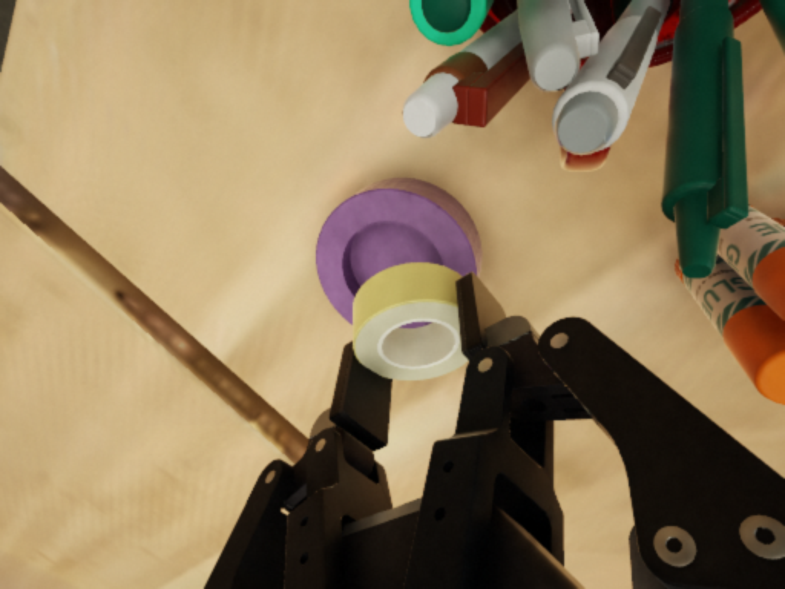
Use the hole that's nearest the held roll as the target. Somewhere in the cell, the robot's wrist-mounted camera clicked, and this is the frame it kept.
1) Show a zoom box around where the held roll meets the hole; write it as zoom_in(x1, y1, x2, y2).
zoom_in(220, 70, 580, 430)
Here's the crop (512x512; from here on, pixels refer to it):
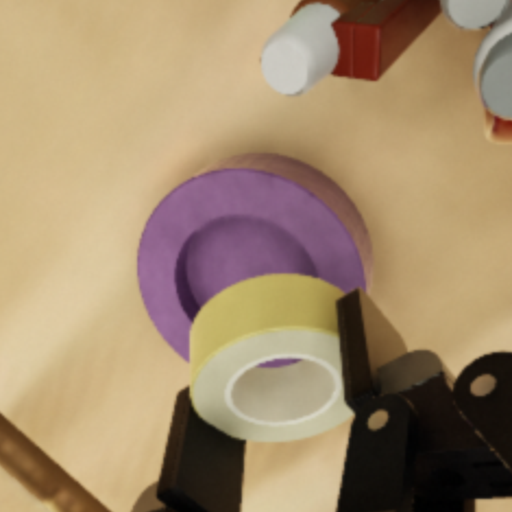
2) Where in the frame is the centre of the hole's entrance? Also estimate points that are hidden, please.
(245,288)
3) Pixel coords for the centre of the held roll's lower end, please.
(275,336)
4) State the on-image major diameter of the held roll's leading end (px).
172
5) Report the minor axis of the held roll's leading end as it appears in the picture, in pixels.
115
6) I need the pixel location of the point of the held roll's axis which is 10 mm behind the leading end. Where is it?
(279,366)
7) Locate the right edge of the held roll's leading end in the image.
(360,326)
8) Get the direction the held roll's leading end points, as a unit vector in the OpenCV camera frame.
[-0.07, -0.72, 0.69]
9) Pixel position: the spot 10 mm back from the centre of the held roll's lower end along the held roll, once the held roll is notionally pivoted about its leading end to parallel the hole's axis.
(265,355)
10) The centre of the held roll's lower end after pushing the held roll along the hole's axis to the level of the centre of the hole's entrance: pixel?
(306,276)
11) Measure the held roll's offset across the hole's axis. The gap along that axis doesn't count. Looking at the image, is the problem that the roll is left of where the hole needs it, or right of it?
It's right of it.
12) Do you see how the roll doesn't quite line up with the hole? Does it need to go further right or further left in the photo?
It needs to go further left.
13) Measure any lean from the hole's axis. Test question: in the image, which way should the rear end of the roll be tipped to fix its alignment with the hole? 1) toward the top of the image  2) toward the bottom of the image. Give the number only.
1
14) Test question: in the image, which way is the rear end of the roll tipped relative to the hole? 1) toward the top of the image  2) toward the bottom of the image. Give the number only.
2
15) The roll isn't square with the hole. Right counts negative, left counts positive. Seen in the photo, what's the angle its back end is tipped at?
-20°
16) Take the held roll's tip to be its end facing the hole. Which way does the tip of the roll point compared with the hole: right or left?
Left
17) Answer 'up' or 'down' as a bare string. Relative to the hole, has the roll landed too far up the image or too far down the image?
up
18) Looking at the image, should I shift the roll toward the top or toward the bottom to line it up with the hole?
Shift it toward the bottom of the image.
